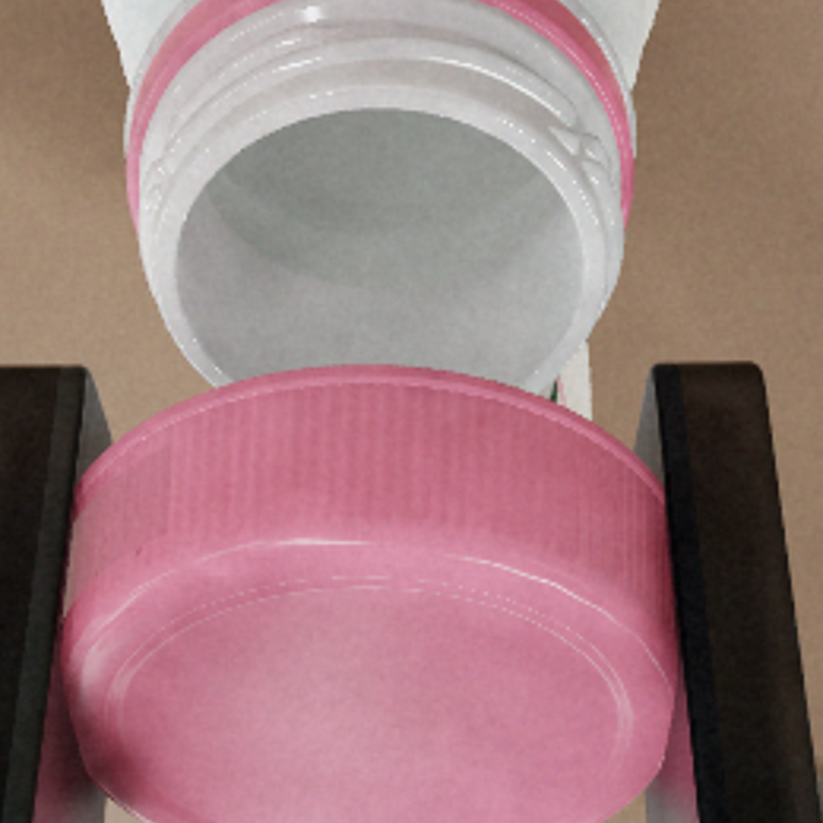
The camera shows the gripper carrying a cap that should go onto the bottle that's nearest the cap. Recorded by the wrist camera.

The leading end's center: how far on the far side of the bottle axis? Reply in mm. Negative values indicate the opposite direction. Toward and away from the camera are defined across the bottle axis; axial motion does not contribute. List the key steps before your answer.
Leading end at [371, 578], bottle at [380, 281]
Gap along the axis ≈ 26.7 mm
Pushed straight on, it lands at [373, 317]
Its miss has a component of 36.0 px farther from the camera
Scale that way ≈ 10.21 px/mm
Offset = 36.0 / 10.21 = 3.5 mm
=> 3.5

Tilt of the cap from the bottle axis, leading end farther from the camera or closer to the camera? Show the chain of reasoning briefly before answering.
If it were straight, the cap would be seen about 48° from end-on
It's seen about 53° from end-on
Its back end leans 53 - 48 = 5° farther from the camera, so its leading end points closer to the camera
=> Closer

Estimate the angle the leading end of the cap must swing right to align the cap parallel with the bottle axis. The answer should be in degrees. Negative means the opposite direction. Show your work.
Leading end at [371, 578]
10 mm back along its center line: [369, 708]
If it were straight, that would be at [370, 700]
The difference has a component of 1.0 px left
At about 16.2 px/mm, that's 1.0 / 16.2 = 0.1 mm
Its back end leans asin(0.1 / 10) = 1° that way, so its leading end points right
=> -1
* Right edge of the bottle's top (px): [611, 283]
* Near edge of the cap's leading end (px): [371, 362]
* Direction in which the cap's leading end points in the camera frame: [0.01, -0.74, 0.67]
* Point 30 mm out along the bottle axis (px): [379, 580]
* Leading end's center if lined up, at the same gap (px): [379, 541]
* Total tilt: 5°
